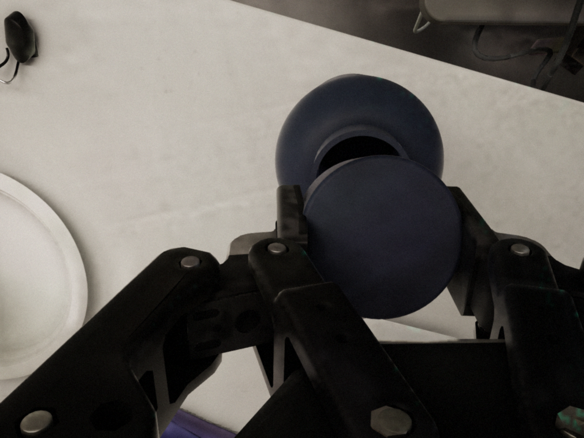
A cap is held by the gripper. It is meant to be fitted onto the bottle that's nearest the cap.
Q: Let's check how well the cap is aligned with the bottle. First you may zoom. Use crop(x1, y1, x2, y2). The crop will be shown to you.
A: crop(230, 70, 500, 340)
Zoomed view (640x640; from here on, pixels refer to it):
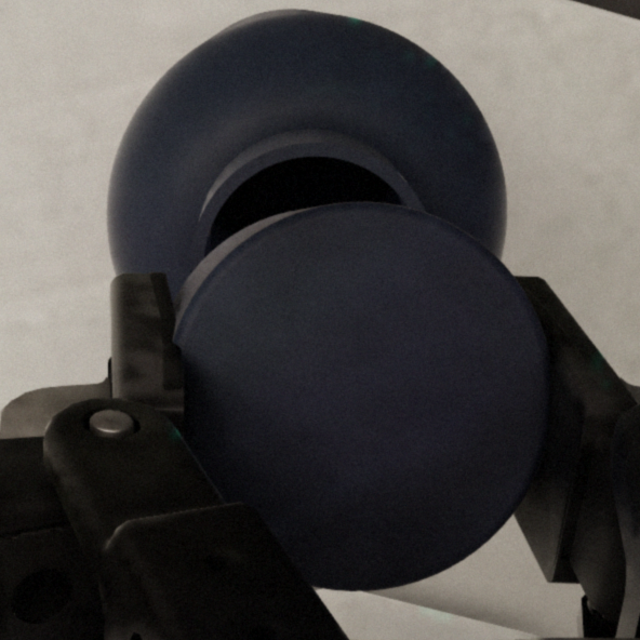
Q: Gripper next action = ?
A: Tilt the cap's tail end 6° left and 10° down in the image, pivoting on its leading end. Move the cap 8 mm up in the image. Then slide it straight on.
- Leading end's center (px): [321, 374]
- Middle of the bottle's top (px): [313, 266]
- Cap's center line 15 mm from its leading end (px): [341, 387]
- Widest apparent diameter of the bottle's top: 250 px
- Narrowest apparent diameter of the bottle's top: 239 px
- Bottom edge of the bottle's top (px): [309, 385]
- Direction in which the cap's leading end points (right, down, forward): [-0.03, -0.08, 1.00]
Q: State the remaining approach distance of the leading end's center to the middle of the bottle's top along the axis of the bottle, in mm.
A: Unclear from nearly end-on: probably 15 to 37 mm. A side view would help.
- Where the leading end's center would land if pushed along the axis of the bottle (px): [313, 319]
